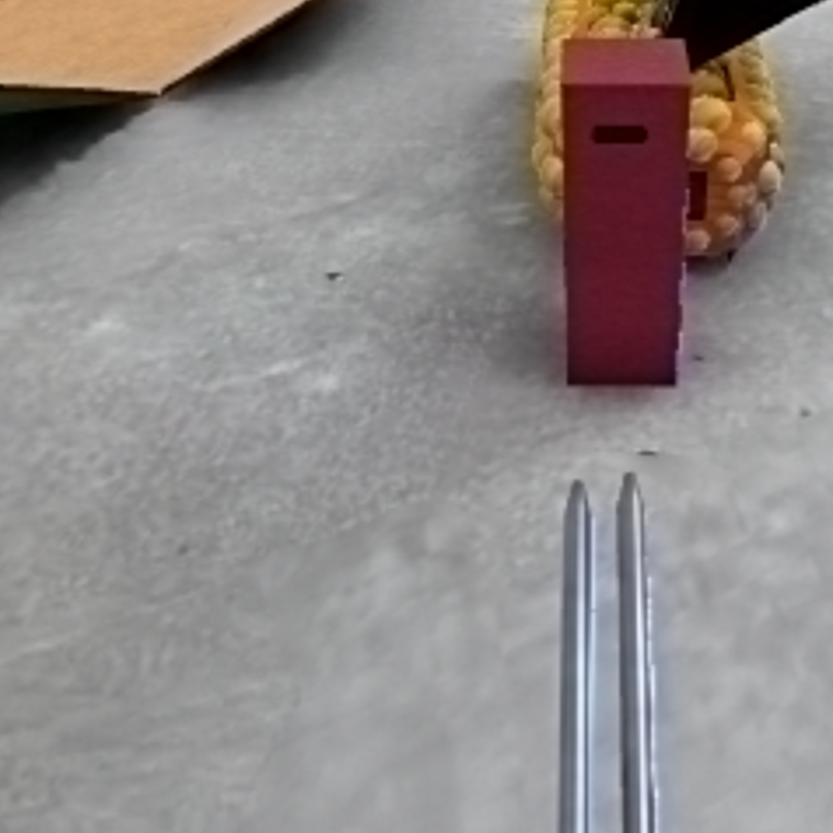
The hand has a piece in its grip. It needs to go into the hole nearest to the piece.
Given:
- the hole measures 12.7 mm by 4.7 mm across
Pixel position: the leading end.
[603, 479]
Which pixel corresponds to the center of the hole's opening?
[619, 134]
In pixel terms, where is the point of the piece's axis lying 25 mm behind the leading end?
[605, 592]
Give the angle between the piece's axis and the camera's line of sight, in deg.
40
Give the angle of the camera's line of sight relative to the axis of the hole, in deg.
26
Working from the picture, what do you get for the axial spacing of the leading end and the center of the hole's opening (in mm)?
118
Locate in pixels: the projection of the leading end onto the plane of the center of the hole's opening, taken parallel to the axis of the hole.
[595, 141]
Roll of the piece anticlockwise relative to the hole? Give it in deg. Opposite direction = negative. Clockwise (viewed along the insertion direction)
12
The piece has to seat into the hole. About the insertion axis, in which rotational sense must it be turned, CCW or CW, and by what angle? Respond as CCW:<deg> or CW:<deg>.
CW:12
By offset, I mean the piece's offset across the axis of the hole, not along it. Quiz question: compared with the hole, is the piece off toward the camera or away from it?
Away from it
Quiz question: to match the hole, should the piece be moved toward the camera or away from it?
Toward it
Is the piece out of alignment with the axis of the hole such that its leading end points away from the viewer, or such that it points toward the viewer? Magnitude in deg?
1° away
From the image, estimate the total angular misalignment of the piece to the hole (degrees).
1
